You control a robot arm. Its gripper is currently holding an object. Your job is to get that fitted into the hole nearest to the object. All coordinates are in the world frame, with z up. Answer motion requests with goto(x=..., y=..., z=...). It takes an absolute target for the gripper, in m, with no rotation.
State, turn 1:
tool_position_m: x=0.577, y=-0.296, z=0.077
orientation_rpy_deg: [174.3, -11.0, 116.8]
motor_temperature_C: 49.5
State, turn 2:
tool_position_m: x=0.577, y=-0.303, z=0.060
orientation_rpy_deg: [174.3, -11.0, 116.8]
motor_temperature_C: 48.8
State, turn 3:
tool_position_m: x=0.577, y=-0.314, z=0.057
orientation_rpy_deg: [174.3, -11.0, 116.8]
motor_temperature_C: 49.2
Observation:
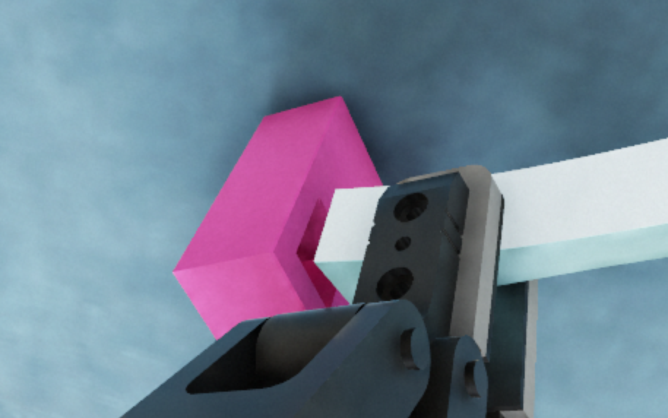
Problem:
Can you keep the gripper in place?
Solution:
goto(x=0.577, y=-0.314, z=0.057)
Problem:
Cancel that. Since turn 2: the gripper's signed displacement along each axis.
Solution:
x=0.000, y=-0.011, z=-0.003
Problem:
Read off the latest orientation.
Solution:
[174.3, -11.0, 116.8]
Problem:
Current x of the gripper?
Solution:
0.577 m
